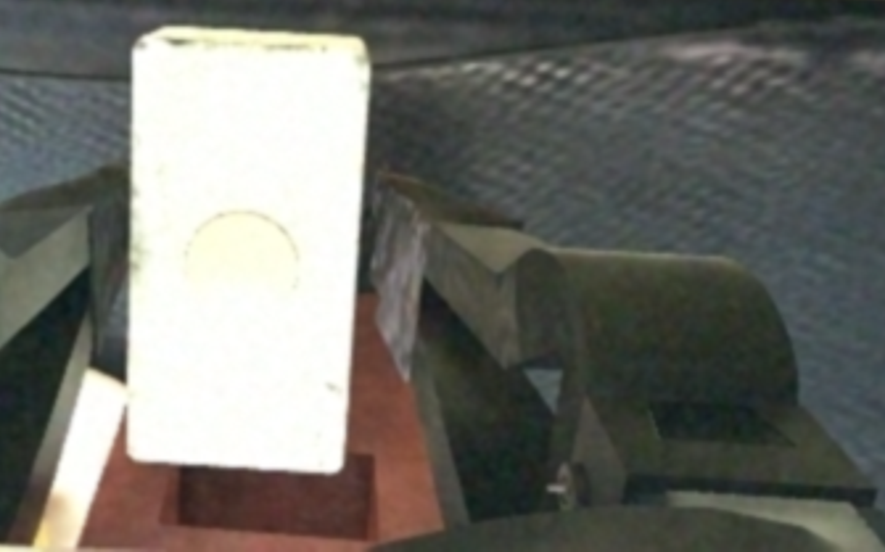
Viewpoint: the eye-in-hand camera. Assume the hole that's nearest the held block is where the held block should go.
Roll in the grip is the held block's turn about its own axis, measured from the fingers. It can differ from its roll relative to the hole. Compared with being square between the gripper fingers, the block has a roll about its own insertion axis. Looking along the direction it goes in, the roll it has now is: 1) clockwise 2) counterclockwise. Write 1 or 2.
1
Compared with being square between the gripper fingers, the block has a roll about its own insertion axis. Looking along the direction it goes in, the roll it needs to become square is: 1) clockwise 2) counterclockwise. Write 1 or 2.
2
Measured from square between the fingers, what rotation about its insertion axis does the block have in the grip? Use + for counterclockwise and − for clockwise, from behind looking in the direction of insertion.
-4°
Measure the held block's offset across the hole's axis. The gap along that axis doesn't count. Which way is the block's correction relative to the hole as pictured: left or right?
Right
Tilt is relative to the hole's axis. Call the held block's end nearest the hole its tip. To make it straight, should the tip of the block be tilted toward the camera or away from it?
The tip should be tilted 8° away from the camera.
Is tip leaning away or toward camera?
toward
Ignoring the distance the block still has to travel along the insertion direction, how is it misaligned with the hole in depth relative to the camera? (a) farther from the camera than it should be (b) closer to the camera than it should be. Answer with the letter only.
b
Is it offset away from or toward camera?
Toward
